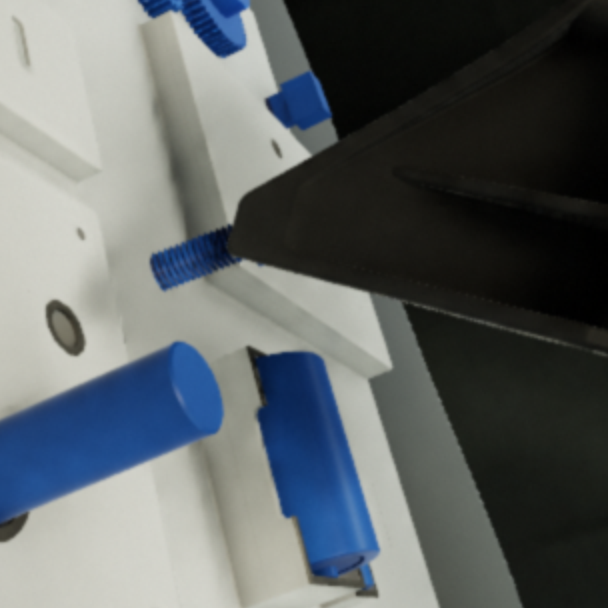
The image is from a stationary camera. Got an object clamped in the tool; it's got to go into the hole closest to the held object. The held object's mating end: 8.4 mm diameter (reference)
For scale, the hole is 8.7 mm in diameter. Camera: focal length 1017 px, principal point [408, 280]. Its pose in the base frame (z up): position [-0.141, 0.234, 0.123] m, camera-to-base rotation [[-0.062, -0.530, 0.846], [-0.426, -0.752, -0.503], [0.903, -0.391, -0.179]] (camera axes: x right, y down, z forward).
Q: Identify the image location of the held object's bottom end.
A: [157, 272]

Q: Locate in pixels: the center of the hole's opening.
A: [65, 327]

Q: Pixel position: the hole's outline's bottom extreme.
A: [75, 346]

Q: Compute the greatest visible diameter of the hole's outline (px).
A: 42 px

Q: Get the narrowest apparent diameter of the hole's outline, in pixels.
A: 21 px

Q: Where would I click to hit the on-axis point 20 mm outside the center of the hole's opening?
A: [147, 290]

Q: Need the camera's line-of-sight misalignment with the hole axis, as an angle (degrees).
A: 62°

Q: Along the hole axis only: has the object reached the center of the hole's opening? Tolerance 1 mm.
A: No

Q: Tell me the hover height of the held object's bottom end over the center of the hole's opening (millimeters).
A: 23.7 mm

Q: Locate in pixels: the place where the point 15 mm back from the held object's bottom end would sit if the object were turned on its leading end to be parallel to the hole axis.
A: [221, 243]

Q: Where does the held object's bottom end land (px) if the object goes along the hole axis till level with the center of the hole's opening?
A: [61, 316]

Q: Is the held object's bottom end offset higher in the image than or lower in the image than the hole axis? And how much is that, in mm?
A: Higher, 2.5 mm

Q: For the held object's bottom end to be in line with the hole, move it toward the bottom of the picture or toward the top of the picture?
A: Down

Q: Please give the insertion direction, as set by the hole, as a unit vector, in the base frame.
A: [0.00, 0.00, -1.00]

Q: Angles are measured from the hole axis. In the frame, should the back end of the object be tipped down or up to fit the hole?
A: up

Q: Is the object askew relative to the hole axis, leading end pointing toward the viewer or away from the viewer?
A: Toward

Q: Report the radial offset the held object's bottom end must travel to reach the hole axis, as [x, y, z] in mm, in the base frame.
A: [-1.5, -2.1, 0.0]

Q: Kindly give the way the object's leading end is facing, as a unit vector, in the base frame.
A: [-0.10, 0.11, -0.99]
